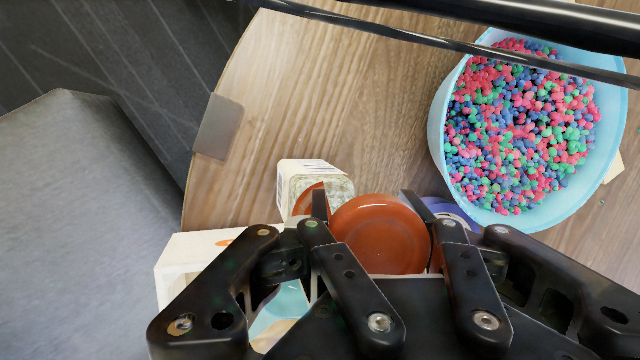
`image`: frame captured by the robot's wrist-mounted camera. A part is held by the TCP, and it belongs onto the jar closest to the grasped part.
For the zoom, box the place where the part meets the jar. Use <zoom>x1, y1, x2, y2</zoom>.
<zoom>220, 130, 450, 360</zoom>
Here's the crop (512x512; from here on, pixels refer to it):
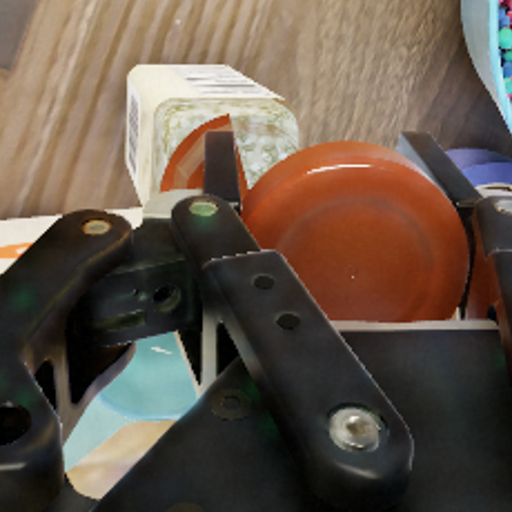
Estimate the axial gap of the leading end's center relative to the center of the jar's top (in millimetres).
36.3
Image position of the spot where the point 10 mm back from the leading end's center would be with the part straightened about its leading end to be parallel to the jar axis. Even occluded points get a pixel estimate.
(360, 266)
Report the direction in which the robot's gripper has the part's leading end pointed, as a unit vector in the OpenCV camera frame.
[-0.04, -0.24, 0.97]
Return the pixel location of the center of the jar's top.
(252, 204)
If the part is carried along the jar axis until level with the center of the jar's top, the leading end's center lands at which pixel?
(281, 190)
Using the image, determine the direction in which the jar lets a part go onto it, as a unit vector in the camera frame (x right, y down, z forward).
[-0.24, -0.21, 0.95]
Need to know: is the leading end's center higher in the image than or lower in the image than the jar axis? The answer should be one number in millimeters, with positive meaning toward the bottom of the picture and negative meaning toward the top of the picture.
-3.1
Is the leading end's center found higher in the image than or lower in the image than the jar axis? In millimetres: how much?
3.1 mm higher
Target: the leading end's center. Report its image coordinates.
(339, 246)
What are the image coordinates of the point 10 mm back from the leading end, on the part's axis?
(349, 268)
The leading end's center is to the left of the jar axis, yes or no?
no
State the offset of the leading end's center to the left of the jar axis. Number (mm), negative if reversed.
-7.5
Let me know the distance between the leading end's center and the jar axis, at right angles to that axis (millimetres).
8.2
